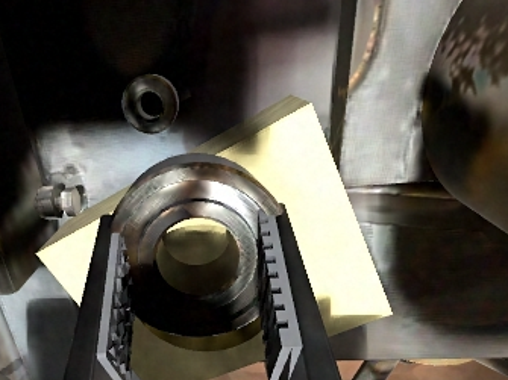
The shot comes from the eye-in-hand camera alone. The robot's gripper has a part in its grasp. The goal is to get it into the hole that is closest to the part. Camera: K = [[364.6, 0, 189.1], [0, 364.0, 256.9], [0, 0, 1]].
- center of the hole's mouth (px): (203, 294)
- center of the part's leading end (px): (196, 233)
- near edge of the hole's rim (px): (208, 224)
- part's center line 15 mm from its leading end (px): (197, 250)
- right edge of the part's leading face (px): (273, 237)
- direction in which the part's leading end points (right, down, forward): [-0.01, -0.37, 0.93]
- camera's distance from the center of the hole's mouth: 13.2 cm
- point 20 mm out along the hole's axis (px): (202, 329)
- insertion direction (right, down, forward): [0.06, -0.47, 0.88]
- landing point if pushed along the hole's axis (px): (196, 229)

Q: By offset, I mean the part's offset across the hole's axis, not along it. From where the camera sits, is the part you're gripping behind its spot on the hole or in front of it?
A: In front

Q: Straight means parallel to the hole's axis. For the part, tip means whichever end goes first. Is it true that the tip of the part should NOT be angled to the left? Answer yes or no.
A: yes

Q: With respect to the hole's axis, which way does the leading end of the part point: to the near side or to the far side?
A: far side

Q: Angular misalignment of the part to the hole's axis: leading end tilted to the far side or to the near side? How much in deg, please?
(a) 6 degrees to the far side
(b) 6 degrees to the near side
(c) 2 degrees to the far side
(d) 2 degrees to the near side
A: a

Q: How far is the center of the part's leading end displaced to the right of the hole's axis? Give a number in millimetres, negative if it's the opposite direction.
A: -3.9
